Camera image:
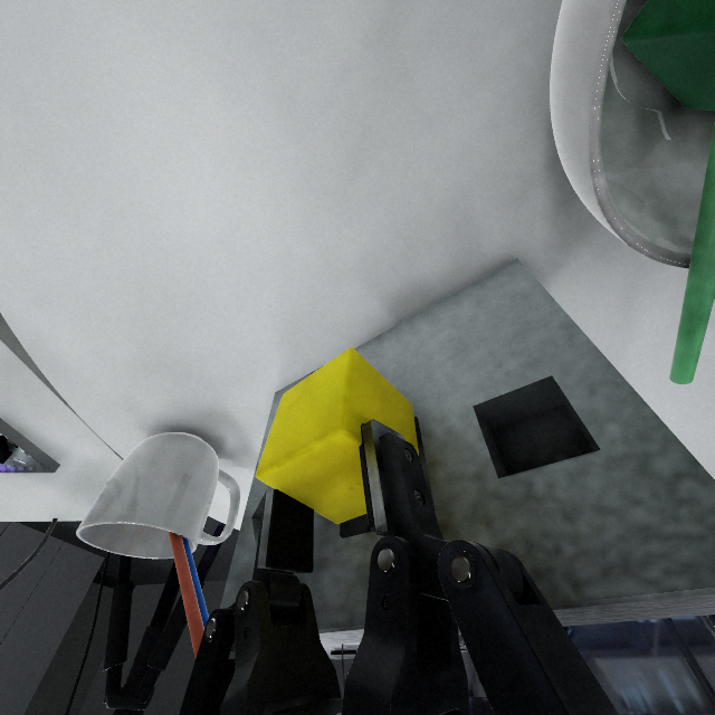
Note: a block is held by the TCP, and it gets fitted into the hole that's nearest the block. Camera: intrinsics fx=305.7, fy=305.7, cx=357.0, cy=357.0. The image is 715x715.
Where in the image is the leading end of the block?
(377, 461)
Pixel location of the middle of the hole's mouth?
(380, 473)
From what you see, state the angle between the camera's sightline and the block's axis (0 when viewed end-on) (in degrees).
49.7°
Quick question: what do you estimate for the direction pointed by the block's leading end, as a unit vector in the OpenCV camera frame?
[0.66, 0.62, 0.43]
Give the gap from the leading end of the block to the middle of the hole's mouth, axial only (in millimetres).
7 mm
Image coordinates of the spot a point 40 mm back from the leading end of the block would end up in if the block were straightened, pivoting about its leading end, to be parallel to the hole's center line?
(326, 424)
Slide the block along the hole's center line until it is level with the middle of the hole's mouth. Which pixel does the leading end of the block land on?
(384, 467)
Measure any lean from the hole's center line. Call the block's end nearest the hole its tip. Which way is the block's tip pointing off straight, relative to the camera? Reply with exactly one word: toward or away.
toward
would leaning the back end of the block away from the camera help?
no
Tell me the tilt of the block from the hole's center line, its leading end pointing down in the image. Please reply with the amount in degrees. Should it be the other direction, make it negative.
0.7
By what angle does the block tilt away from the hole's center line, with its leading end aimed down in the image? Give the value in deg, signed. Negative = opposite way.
0.7
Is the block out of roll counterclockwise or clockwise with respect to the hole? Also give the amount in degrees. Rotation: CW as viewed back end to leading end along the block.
counterclockwise, 1.2°
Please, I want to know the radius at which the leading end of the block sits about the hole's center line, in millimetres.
4 mm
